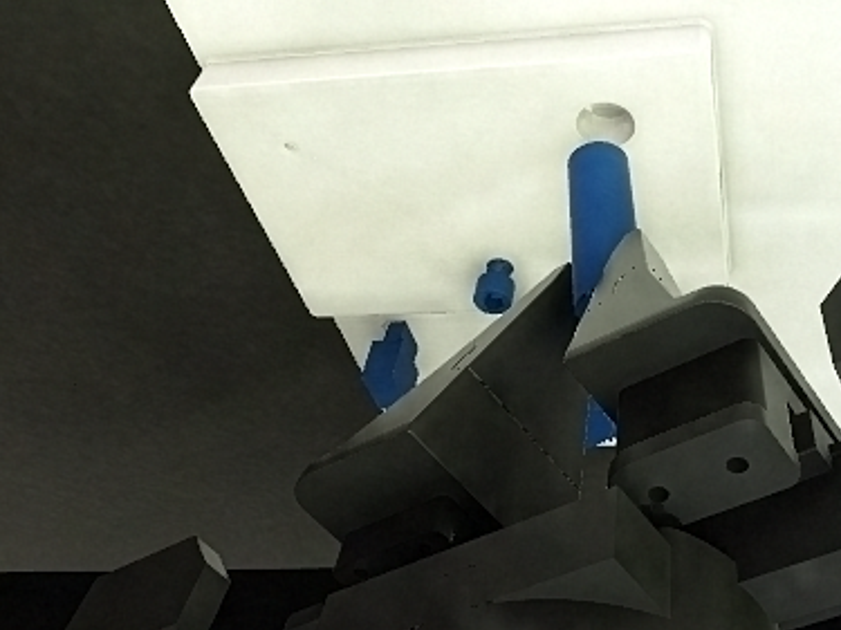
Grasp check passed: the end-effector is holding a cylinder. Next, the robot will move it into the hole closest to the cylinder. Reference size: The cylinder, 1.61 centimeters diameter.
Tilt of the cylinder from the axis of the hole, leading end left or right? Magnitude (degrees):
left, 7°

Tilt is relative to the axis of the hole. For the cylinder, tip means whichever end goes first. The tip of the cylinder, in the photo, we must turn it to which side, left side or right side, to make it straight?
right
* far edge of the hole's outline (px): (602, 148)
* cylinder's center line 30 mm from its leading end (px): (605, 247)
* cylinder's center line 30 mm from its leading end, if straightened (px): (588, 248)

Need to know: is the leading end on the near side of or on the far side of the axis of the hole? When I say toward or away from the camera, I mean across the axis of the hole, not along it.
near side

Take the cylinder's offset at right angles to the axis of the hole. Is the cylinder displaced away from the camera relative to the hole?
No
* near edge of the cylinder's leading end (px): (600, 139)
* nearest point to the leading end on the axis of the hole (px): (599, 176)
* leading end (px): (598, 163)
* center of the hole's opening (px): (605, 126)
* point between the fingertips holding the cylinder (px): (612, 256)
